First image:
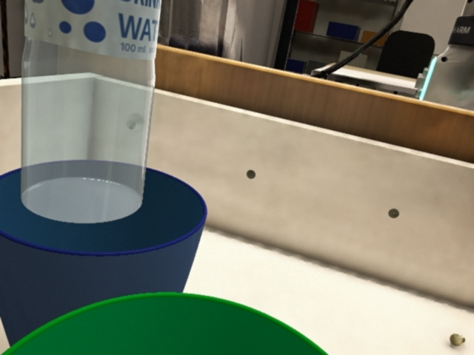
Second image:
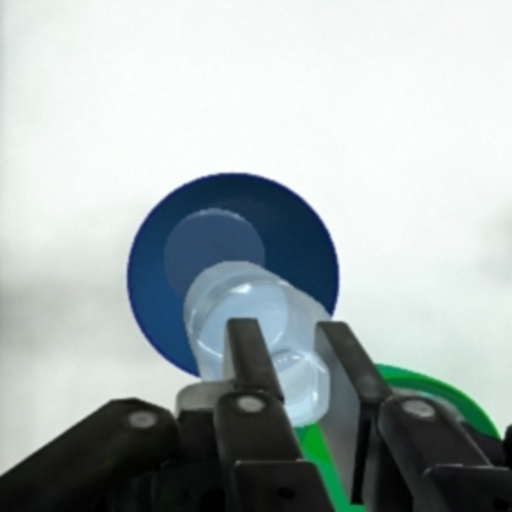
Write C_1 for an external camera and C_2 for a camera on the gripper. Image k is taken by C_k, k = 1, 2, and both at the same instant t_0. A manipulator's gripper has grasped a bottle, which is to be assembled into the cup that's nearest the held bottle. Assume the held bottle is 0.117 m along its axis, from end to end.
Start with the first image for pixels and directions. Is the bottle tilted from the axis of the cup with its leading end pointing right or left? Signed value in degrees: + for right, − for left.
0
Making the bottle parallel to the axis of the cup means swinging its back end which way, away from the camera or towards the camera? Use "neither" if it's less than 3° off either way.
neither
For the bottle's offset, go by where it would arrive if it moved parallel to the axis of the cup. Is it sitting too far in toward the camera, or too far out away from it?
Too far in toward the camera
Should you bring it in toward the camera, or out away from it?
Out away from it
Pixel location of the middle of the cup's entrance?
(101, 196)
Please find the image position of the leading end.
(84, 200)
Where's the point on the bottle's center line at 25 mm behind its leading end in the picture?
(88, 128)
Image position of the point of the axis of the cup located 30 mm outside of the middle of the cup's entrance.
(107, 116)
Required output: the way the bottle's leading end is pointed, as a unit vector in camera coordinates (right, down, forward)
[-0.17, 0.93, 0.32]
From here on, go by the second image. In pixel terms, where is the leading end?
(235, 312)
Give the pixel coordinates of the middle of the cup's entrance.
(232, 278)
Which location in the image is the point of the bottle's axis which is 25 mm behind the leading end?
(243, 322)
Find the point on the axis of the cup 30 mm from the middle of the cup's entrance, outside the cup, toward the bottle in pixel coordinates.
(243, 288)
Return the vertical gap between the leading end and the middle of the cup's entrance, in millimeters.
3.1
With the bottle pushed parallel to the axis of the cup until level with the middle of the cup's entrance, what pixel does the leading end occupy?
(234, 310)
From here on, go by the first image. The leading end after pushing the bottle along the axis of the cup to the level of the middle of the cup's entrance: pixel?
(84, 208)
